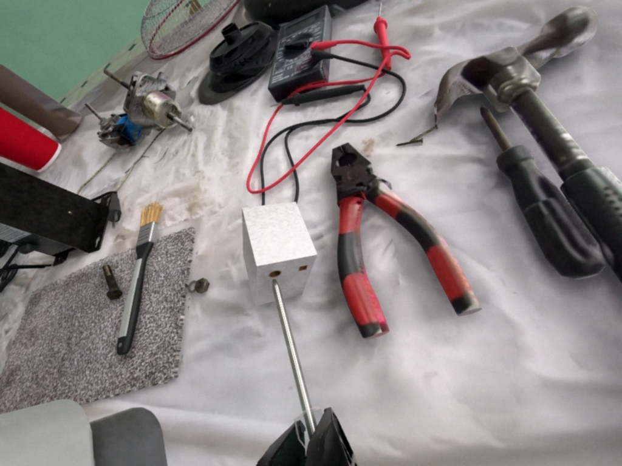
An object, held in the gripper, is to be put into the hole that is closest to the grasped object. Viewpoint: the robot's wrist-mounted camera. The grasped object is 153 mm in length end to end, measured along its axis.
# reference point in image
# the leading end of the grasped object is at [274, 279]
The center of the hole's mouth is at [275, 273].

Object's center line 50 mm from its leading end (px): [294, 357]
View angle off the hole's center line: 63°
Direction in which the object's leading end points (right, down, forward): [-0.30, -0.73, 0.61]
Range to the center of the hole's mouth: 17.5 cm
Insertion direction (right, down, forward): [-0.32, -0.78, 0.54]
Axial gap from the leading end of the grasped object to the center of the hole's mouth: 2.7 mm
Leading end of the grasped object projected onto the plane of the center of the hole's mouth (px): [273, 276]
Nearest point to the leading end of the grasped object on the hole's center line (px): [276, 277]

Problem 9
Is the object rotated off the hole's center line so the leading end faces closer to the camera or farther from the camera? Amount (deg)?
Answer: Farther, 5°

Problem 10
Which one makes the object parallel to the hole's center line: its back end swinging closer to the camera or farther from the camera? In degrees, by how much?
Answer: Farther, 5°

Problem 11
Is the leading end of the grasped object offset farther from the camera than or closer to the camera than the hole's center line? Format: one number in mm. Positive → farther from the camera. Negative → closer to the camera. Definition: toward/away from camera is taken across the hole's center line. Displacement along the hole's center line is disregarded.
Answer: +2.5

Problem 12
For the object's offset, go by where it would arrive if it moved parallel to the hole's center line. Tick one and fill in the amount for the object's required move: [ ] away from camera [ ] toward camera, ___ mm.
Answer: Toward camera, 2.5 mm

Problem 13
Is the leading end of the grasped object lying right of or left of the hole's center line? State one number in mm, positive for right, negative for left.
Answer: -1.7
